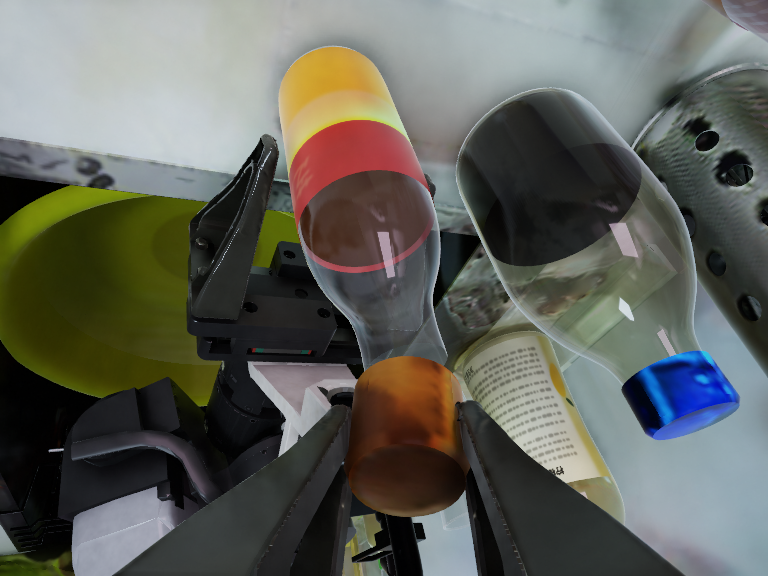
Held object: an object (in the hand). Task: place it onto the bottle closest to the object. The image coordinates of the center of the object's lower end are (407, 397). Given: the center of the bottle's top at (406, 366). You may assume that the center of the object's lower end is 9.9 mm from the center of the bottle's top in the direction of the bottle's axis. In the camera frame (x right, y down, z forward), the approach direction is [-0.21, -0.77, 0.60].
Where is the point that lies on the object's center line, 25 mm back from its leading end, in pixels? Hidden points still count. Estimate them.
(407, 470)
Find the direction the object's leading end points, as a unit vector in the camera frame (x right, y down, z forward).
[0.05, -0.54, 0.84]
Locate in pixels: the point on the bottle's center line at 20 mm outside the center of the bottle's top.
(424, 427)
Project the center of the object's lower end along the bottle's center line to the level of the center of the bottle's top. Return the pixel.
(399, 368)
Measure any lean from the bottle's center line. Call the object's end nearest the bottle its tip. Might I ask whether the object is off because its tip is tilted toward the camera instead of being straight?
No
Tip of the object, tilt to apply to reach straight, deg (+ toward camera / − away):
22°
